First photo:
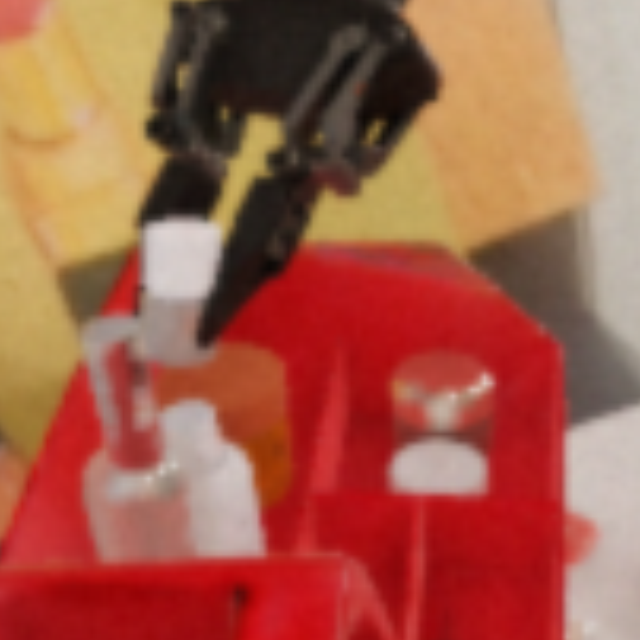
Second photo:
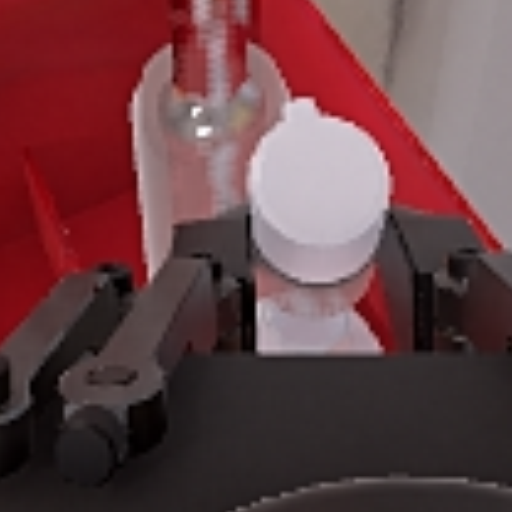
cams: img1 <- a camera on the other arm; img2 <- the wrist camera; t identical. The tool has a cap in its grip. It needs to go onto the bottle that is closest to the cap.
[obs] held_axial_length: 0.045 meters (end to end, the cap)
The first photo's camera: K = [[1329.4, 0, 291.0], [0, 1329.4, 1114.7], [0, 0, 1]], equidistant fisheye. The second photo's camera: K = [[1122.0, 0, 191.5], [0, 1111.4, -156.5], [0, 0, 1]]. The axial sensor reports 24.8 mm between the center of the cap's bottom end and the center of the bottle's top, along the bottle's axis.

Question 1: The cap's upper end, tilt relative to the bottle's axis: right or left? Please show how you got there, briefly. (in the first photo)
Lower end at (178, 354)
30 mm back along its center line: (181, 270)
If it were straight, that would be at (164, 278)
The difference has a component of 18.7 px right
At about 3.22 px/mm, that's 18.7 / 3.22 = 5.8 mm
Its upper end leans asin(5.8 / 30) = 11° that way, so its lower end points left
Answer: right

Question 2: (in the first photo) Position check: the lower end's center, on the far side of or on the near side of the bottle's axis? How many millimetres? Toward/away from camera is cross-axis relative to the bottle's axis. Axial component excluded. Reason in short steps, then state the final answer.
The first photo: lower end at (178, 354), bottle at (185, 417)
The second photo: lower end at (311, 255), bottle at (306, 309)
Let g be the gap along the axis, d the offset away from the first photo's camera, and s the offset to the right in the first photo
s ≈ 1.5 mm
In the first photo it looks 21.6 mm out along the axis: 0.83 g + 0.56 d = 21.6
In the second photo it looks 10.1 mm out along the axis: 0.49 g - 0.57 d - 0.66 s = 10.1
Solving: g = 24.8 mm, d = 1.8 mm
Answer: far side, 1.8 mm

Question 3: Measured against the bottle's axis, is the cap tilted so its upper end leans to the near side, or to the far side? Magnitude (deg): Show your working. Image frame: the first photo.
If it were straight, the cap would be seen about 59° from end-on
It's seen about 70° from end-on
Its upper end leans 70 - 59 = 11° to the far side, so its lower end points to the near side
Answer: far side, 11 degrees
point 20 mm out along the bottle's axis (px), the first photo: (176, 369)
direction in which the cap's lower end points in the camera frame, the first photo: [-0.07, 0.60, 0.80]
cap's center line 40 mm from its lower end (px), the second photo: (318, 187)
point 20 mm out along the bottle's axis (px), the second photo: (309, 258)
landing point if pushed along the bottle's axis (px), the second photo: (307, 319)
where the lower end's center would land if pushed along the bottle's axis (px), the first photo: (189, 413)

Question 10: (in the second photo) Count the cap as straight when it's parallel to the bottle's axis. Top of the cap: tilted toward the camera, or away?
Toward

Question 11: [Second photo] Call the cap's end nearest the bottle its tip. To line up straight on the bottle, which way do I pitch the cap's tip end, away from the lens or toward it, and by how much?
Toward the lens, 15°
